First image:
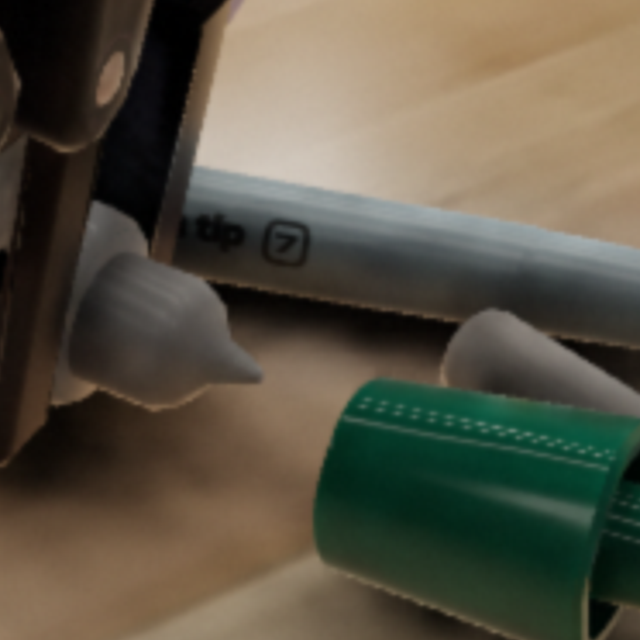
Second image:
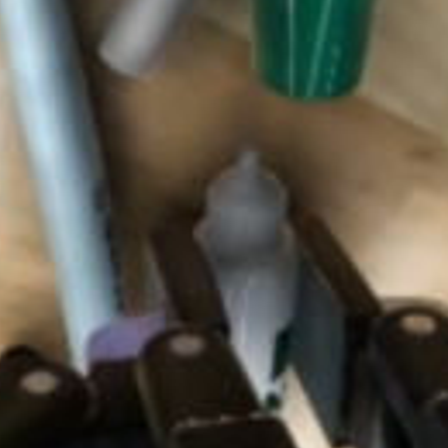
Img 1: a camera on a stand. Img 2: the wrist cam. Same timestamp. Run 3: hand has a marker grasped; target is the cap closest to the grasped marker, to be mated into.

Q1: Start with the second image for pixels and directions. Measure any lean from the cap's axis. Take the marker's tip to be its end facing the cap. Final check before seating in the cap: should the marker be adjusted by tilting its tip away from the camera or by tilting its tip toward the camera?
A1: It should be adjusted by tilting its tip 8° toward the camera.
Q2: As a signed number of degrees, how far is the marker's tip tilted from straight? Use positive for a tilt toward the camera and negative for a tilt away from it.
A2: -8°
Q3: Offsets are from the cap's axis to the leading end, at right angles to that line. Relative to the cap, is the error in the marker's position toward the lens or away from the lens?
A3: Toward the lens
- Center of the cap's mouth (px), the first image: (353, 471)
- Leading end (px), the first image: (262, 378)
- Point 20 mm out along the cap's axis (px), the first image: (132, 406)
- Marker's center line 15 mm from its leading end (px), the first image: (108, 313)
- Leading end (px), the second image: (250, 146)
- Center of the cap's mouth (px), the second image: (308, 72)
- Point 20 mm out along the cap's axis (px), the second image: (297, 188)
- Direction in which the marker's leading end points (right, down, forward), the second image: [-0.05, -0.87, -0.49]
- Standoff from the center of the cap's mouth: 11.8 mm
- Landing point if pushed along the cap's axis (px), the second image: (254, 75)
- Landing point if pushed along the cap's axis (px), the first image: (392, 414)
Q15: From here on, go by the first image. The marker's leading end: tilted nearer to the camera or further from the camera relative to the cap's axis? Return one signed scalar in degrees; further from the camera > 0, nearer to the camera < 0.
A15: +3
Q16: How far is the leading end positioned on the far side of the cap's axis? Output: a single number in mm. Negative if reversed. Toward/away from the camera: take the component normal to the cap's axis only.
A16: +5.8
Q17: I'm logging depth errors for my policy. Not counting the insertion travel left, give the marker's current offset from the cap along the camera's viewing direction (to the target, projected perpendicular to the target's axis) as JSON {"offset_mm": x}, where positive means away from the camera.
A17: {"offset_mm": 5.8}
